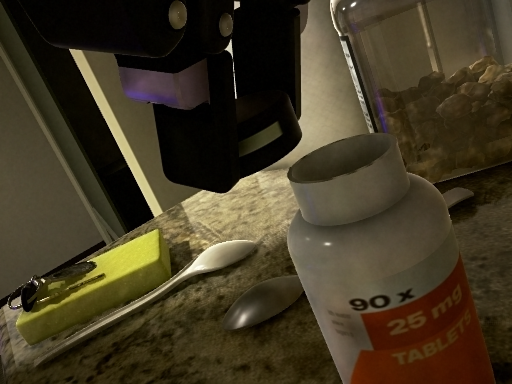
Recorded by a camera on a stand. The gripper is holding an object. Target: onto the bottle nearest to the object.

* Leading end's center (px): (243, 155)
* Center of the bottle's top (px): (340, 156)
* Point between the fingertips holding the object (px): (239, 151)
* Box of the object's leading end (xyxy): [185, 128, 302, 188]
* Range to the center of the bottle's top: 14.5 cm
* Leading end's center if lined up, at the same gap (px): (330, 129)
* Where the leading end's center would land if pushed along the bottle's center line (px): (253, 181)
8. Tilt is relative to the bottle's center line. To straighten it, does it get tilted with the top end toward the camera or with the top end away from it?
Top away
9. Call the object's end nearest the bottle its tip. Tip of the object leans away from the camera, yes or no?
Yes
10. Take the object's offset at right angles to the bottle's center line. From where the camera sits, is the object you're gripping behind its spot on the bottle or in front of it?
Behind
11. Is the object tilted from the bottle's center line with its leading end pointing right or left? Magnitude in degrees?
0 degrees
